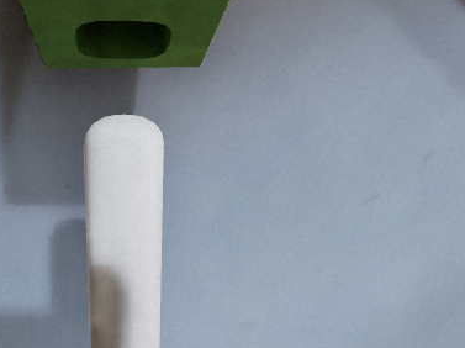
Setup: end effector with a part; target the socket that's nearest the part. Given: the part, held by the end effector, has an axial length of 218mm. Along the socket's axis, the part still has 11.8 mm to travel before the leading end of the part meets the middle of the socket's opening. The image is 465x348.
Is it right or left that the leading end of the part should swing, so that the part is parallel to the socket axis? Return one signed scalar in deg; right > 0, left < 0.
0.7

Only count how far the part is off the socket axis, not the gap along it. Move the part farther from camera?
No
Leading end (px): [123, 116]
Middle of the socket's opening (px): [122, 41]
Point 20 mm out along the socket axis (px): [122, 143]
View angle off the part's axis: 72.6°
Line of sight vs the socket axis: 63.9°
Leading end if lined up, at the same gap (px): [122, 103]
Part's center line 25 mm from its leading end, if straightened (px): [122, 223]
